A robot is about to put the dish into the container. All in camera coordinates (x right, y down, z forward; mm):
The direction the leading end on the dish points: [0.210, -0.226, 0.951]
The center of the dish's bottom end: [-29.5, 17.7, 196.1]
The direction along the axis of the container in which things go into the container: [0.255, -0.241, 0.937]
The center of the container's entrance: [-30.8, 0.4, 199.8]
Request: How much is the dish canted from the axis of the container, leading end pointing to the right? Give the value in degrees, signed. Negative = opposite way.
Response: -3
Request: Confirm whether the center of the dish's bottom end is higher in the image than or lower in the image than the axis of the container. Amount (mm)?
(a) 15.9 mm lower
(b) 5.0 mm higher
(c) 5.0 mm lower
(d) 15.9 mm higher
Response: a
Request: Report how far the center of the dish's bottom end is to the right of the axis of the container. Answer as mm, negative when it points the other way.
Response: 3.3
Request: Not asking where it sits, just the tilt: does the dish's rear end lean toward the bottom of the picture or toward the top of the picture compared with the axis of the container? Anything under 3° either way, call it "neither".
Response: neither
